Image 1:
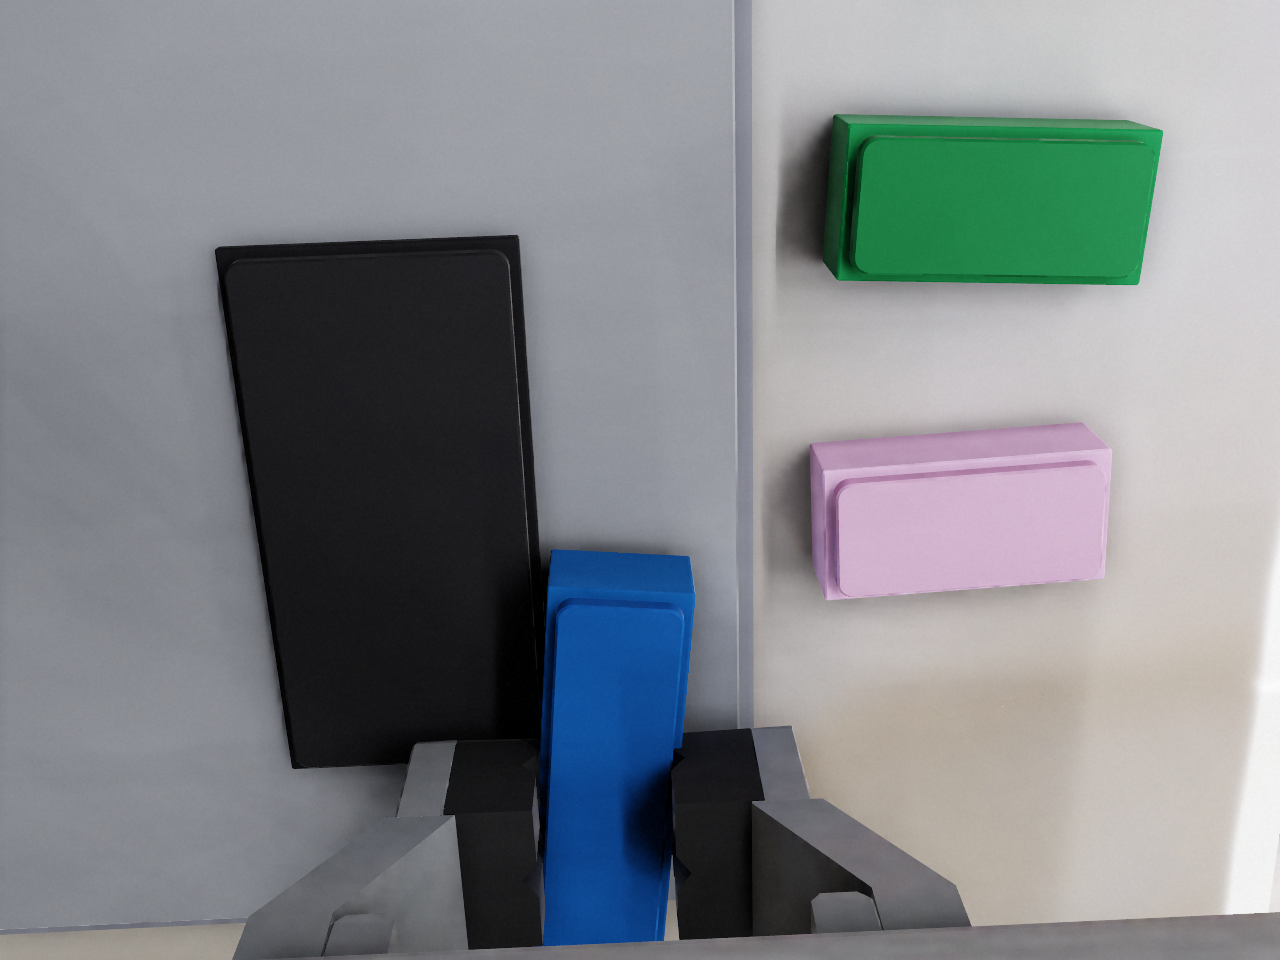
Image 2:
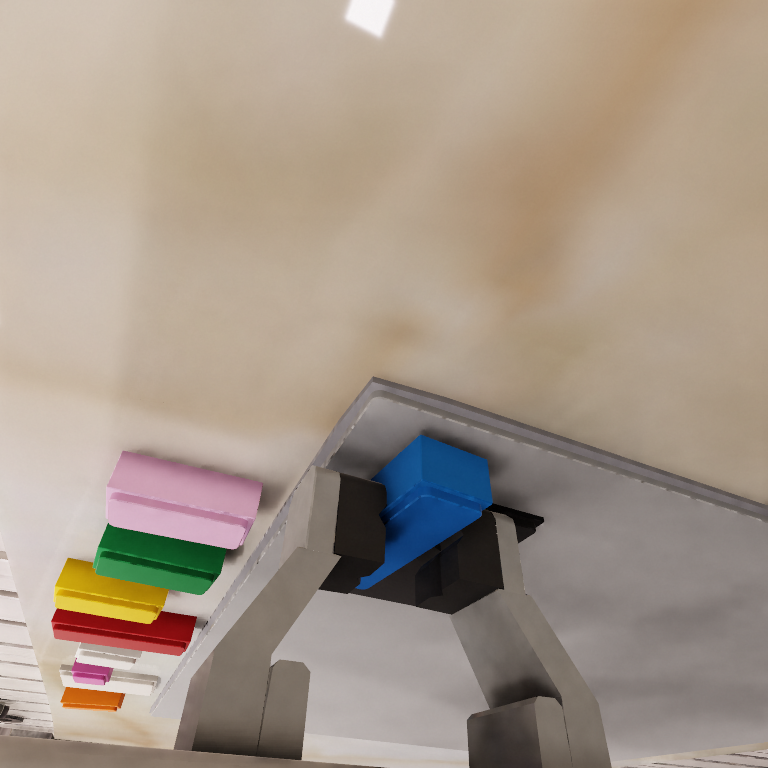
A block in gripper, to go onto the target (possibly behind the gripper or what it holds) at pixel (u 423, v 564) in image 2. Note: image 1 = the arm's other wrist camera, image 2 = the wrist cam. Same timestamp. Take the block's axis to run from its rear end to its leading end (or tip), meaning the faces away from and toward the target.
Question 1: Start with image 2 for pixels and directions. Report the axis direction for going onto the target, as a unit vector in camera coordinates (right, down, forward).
[0.03, -0.75, 0.66]
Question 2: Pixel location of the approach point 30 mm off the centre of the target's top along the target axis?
[425, 689]
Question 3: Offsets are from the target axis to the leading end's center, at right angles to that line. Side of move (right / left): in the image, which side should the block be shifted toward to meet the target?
Right
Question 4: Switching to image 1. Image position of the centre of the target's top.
[394, 529]
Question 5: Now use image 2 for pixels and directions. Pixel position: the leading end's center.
[390, 500]
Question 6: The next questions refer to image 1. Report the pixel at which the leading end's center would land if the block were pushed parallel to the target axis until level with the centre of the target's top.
[608, 733]
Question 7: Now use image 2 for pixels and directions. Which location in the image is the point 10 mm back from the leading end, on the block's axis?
[389, 543]
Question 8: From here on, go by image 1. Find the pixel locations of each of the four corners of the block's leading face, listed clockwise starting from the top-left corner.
[550, 549], [690, 556], [660, 899], [534, 894]
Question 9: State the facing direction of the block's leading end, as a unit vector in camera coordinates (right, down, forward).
[-0.02, -0.37, 0.93]
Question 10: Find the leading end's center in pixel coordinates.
[608, 734]
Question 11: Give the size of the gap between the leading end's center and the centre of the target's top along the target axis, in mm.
0.3
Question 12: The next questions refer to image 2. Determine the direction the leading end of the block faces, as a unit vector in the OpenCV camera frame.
[0.02, -0.75, 0.67]
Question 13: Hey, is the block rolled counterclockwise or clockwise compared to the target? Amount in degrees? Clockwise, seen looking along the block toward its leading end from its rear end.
6 degrees clockwise
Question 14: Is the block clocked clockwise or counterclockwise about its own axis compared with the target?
clockwise
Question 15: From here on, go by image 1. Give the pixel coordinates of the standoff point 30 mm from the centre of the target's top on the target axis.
[348, 659]
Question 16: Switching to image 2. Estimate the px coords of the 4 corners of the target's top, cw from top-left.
[331, 590], [429, 500], [540, 530], [419, 607]
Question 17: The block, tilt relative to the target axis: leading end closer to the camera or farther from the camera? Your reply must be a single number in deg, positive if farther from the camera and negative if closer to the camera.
0
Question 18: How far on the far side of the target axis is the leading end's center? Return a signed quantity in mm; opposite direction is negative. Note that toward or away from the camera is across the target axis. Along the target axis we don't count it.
-35.2
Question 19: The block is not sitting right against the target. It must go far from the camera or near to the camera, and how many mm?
Far from the camera, by 35.2 mm.
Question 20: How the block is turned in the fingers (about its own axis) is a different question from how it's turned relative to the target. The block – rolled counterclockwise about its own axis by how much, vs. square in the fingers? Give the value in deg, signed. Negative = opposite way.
-6
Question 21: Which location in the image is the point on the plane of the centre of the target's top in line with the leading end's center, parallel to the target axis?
[390, 499]
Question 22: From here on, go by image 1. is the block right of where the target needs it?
yes
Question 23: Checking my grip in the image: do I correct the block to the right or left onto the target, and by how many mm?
Left, 27.7 mm
